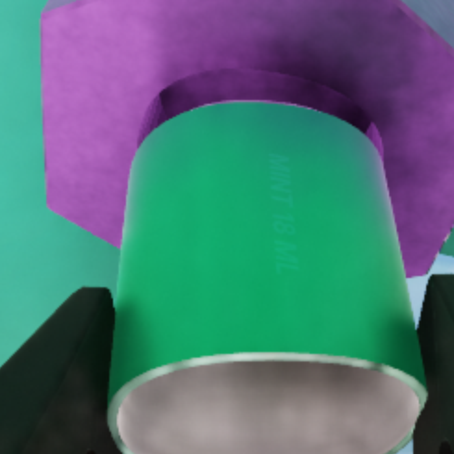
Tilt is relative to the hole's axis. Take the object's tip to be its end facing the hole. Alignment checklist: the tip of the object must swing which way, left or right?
right
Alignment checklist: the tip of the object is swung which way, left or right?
left
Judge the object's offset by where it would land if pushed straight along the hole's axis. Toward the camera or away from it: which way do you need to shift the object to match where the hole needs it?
Away
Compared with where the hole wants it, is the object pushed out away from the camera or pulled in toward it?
Pulled in
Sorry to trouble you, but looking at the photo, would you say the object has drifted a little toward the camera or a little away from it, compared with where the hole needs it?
toward
